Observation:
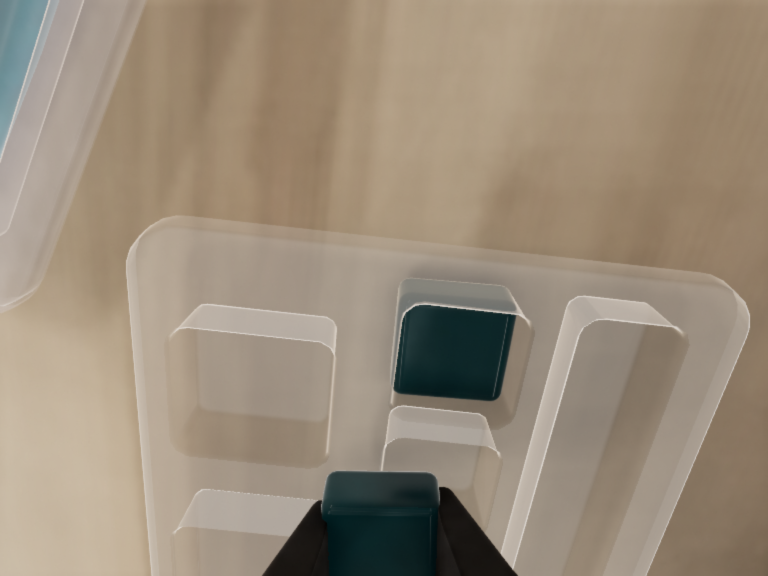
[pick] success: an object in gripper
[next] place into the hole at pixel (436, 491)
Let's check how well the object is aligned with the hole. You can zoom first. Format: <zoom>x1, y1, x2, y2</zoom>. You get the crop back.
<zoom>220, 146, 650, 576</zoom>
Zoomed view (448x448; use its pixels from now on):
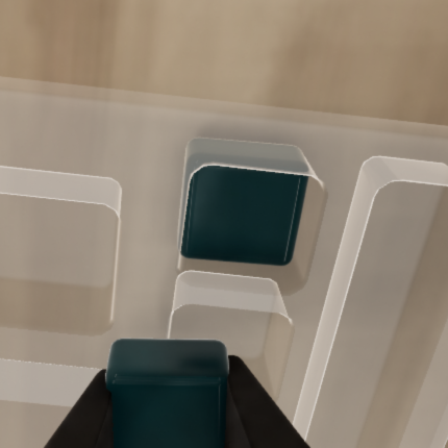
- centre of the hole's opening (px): (225,359)
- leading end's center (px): (169,377)
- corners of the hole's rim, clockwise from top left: (172,303), (297,316), (273,411), (158,399)
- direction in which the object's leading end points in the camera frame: [0.03, -0.40, 0.92]
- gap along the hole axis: 3.0 mm
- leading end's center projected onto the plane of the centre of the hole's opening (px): (169,365)

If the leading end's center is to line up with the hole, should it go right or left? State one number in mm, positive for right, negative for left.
10.3

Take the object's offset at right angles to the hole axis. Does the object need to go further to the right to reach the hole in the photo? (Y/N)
Y

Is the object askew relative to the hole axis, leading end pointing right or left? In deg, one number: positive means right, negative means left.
0

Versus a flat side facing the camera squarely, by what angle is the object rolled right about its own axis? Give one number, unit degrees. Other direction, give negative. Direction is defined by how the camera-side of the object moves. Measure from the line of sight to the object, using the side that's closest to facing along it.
-2

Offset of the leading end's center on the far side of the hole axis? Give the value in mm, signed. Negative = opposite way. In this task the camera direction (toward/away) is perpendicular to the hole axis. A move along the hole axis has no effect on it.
1.3

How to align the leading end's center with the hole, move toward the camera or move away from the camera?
toward

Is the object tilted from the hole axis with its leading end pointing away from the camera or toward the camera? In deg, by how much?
1° away

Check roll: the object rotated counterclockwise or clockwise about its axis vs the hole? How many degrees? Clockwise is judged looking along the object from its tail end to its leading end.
7° counterclockwise
